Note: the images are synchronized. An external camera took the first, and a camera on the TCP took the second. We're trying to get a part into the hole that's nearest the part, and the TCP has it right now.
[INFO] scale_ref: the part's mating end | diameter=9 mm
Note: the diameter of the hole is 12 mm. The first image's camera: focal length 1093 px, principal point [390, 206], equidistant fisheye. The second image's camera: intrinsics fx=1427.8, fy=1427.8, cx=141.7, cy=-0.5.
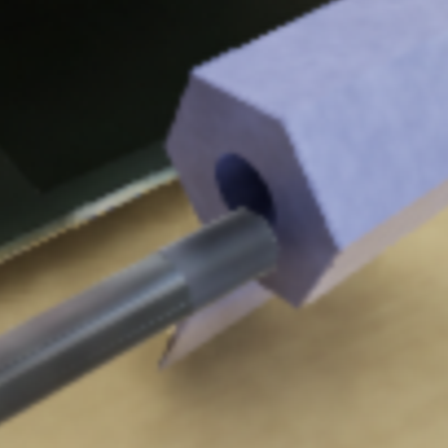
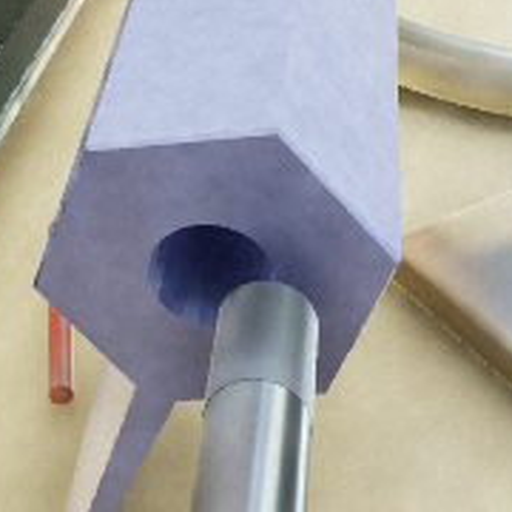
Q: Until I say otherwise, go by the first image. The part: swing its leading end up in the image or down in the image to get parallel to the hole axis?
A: up
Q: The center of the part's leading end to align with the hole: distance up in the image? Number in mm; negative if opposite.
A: 5.8
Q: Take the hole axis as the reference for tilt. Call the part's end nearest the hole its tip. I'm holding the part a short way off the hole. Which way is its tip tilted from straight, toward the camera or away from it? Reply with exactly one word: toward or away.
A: away
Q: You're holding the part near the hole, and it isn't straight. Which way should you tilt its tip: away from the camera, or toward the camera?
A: toward
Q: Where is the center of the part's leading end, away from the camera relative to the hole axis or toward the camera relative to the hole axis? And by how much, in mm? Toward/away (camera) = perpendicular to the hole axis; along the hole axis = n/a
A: toward, 1.5 mm
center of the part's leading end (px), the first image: [258, 237]
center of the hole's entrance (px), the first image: [244, 194]
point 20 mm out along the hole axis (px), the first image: [124, 266]
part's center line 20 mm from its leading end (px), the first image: [138, 303]
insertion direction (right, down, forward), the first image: [0.67, -0.45, 0.59]
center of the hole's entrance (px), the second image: [211, 276]
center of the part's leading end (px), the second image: [268, 316]
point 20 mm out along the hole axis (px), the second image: [185, 432]
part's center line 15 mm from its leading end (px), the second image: [257, 422]
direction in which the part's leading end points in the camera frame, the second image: [0.14, -0.38, 0.92]
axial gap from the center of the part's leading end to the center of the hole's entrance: 2.4 mm
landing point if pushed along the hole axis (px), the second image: [270, 299]
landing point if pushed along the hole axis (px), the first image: [272, 228]
